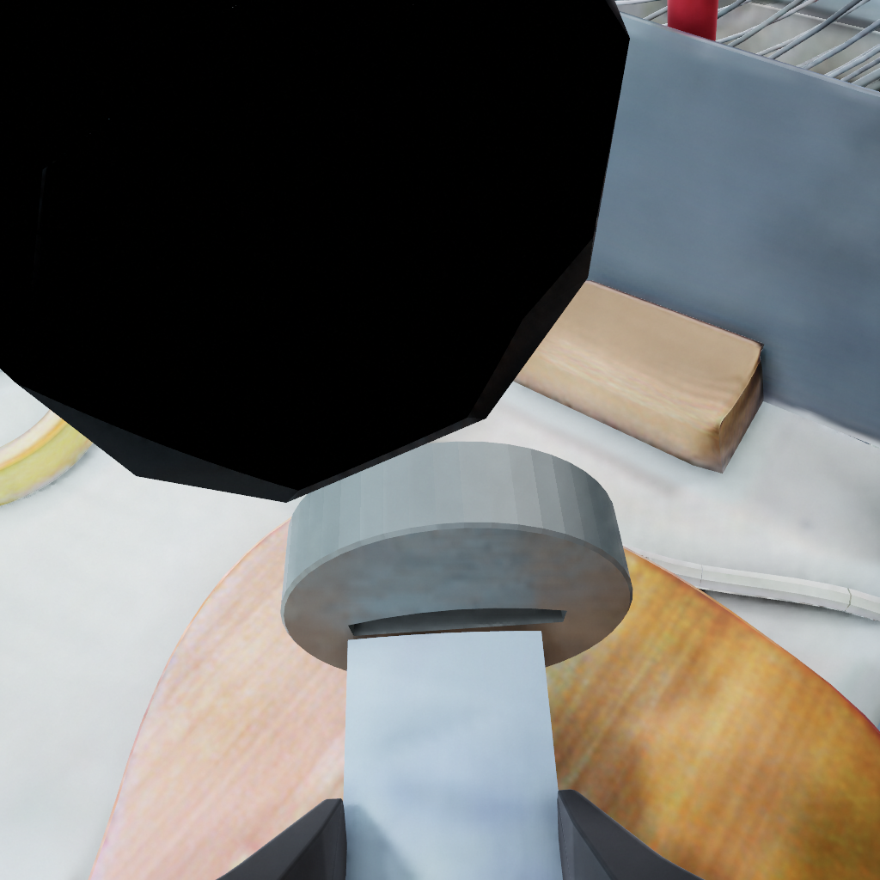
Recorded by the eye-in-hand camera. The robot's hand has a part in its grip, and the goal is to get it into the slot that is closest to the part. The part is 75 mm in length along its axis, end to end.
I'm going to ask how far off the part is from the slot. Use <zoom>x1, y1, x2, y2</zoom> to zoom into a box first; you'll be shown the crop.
<zoom>230, 490, 620, 880</zoom>
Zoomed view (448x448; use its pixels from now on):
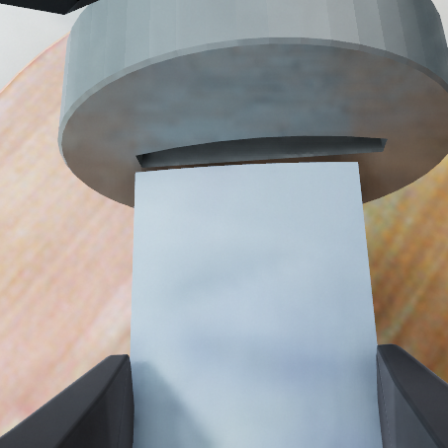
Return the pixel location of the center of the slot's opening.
[261, 148]
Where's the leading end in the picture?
[246, 167]
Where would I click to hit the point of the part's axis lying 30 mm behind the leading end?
[254, 385]
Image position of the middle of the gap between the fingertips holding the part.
[254, 393]
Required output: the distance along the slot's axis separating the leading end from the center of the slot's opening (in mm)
1.5 mm
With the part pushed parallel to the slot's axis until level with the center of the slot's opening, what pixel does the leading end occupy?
[245, 158]
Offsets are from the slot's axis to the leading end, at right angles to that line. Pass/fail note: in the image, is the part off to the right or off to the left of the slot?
Off to the left
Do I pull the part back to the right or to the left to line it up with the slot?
right
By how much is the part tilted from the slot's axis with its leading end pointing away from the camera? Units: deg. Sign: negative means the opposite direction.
-9
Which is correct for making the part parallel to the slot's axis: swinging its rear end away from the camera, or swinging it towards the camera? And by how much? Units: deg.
towards, 9°
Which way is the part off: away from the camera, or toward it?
away
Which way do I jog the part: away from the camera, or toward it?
toward
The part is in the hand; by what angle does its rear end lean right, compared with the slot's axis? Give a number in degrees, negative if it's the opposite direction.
-1
